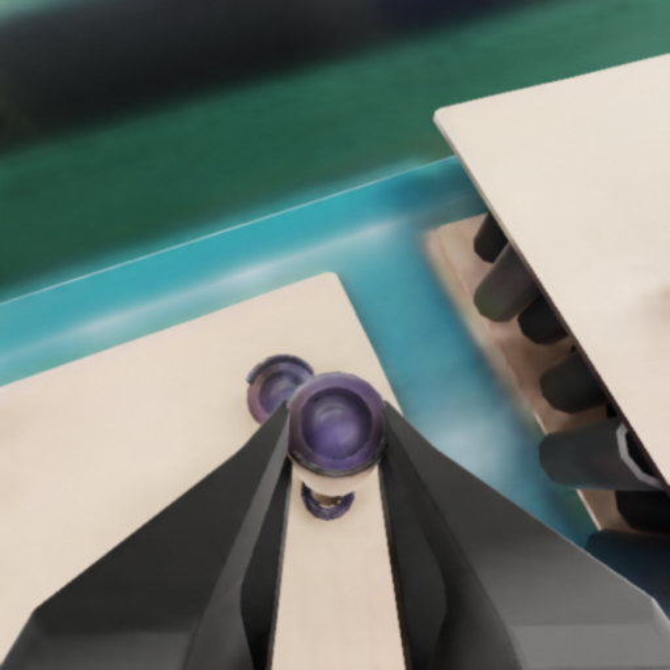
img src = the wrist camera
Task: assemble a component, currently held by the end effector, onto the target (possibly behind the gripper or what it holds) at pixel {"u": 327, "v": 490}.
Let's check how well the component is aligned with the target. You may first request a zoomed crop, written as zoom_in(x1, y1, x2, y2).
zoom_in(240, 370, 410, 540)
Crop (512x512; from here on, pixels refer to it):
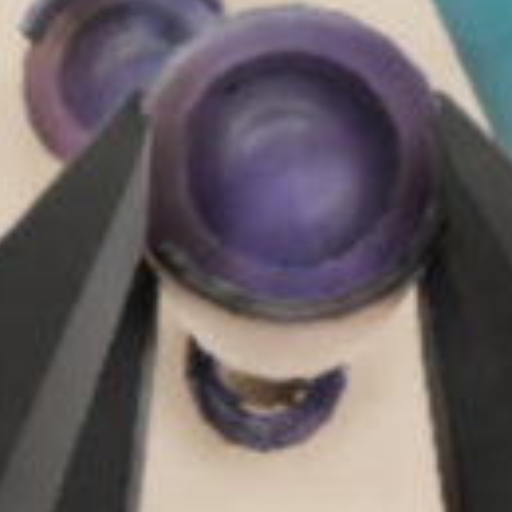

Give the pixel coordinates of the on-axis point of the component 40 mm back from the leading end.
[289, 164]

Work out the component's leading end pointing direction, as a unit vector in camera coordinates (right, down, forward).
[-0.01, 0.48, 0.88]

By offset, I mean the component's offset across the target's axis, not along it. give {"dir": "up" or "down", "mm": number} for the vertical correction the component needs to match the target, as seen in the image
{"dir": "down", "mm": 13.4}

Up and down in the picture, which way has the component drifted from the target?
Up

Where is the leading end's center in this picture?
[284, 248]

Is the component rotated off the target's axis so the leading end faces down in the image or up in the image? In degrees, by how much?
Down, 6°

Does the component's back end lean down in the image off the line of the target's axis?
No

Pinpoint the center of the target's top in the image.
[266, 361]
